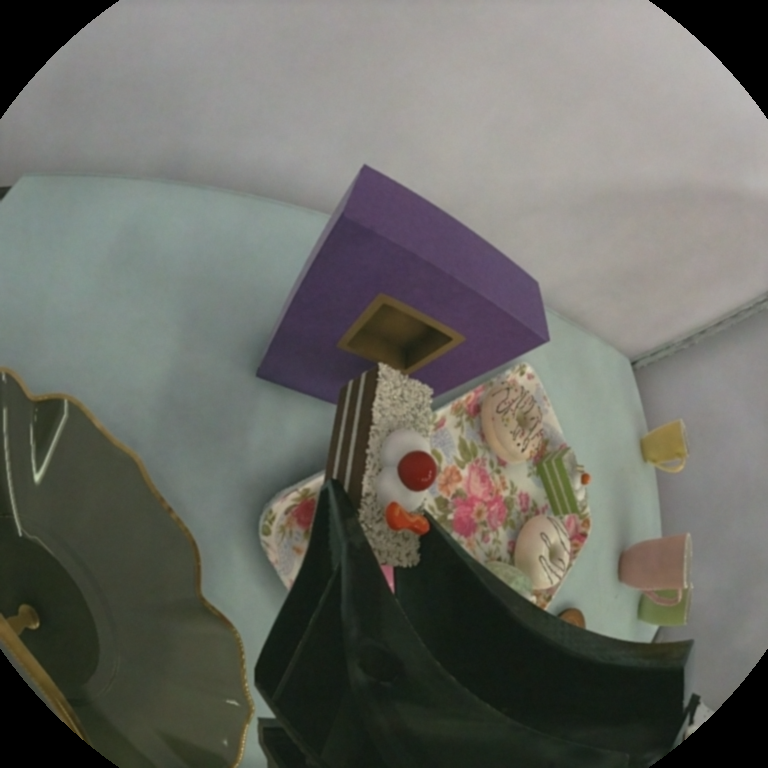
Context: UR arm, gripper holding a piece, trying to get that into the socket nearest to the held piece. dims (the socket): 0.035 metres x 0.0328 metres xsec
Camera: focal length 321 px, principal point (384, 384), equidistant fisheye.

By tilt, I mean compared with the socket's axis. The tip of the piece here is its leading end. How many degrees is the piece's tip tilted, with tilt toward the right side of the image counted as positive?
-2°
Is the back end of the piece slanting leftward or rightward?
It slants rightward.
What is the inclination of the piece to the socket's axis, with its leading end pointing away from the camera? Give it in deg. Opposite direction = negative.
1
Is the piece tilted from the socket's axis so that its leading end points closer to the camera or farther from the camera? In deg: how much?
1° farther
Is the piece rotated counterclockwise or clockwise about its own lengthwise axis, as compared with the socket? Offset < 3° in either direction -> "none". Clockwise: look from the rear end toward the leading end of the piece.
clockwise
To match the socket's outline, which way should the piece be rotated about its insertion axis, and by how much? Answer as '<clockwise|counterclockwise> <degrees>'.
counterclockwise 7
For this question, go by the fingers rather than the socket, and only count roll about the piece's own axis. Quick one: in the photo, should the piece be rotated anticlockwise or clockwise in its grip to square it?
It should be rotated anticlockwise in its grip.
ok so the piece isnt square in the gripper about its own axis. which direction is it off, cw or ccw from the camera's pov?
cw
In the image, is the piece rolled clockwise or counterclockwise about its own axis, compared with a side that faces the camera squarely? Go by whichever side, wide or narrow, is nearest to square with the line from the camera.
clockwise
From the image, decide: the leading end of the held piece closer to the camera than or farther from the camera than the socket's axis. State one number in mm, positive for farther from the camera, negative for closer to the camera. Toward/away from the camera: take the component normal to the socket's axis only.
13.9
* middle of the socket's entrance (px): (396, 341)
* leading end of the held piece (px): (385, 385)
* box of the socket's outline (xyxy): [343, 302, 455, 370]
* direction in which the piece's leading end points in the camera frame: [0.10, -0.88, 0.46]
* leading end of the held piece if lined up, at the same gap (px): (392, 370)
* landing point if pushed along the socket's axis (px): (389, 357)
